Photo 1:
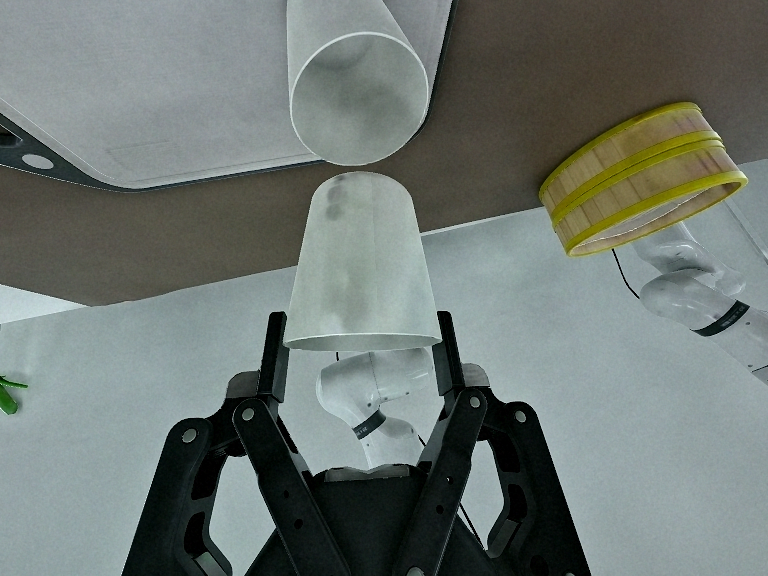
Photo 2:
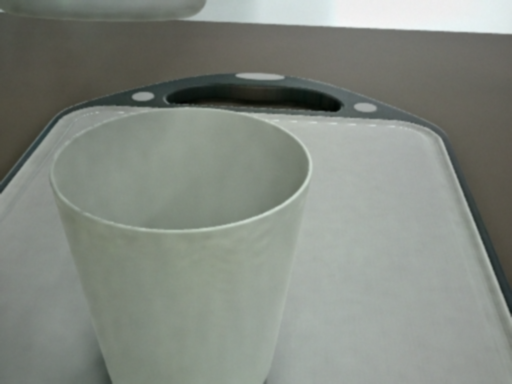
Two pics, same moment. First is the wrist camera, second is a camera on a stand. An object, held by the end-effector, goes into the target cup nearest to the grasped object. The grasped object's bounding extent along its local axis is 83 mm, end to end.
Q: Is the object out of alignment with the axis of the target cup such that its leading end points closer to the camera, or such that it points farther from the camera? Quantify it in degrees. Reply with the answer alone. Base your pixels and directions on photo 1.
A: 3.0 degrees farther
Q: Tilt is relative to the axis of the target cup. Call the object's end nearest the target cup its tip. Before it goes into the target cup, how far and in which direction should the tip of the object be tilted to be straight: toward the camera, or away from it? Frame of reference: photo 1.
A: 3.0° toward the camera
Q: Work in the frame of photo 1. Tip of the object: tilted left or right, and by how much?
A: Right by 12.5°
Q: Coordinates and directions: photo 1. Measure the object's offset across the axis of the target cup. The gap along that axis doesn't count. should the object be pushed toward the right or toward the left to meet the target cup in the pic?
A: toward the right
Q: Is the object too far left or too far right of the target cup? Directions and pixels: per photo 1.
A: left
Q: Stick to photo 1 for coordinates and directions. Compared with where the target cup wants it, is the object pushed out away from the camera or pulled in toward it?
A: Pushed out
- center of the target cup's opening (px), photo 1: [361, 114]
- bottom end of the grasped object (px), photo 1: [362, 201]
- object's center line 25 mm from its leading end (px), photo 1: [363, 240]
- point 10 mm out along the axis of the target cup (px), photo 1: [366, 127]
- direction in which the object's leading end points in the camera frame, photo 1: [-0.03, -0.95, 0.30]
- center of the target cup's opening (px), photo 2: [183, 160]
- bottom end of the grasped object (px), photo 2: [102, 15]
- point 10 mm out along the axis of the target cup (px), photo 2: [181, 129]
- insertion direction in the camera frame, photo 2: [-0.01, 0.86, 0.52]
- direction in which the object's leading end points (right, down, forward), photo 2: [-0.04, 0.95, 0.31]
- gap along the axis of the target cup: 39.7 mm
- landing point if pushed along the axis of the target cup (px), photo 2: [116, 143]
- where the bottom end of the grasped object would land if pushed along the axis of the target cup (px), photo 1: [348, 148]
